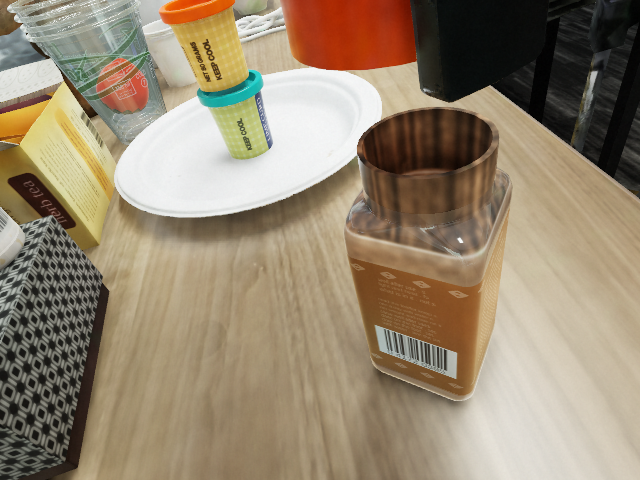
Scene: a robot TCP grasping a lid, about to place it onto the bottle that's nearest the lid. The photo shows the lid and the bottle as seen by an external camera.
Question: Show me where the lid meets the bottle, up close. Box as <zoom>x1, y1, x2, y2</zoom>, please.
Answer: <zoom>210, 0, 590, 380</zoom>
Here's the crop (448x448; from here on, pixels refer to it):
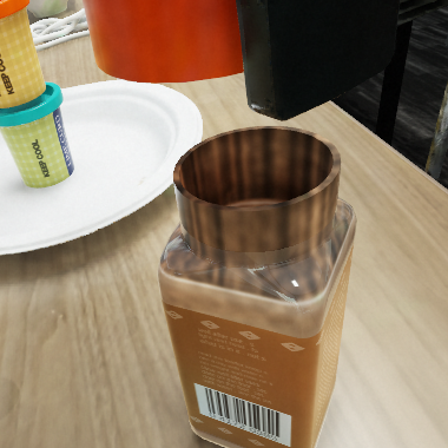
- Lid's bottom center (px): [212, 33]
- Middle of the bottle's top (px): [252, 163]
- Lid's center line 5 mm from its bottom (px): [209, 3]
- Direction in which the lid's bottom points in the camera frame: [0.20, 0.72, 0.66]
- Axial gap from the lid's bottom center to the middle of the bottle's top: 30 mm
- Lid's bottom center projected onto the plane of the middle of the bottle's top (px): [223, 176]
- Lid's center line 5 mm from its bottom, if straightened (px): [210, 3]

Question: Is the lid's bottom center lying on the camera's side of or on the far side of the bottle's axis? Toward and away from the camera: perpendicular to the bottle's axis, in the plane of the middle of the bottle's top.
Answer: Camera's side

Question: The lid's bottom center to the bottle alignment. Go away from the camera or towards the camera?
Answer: Away
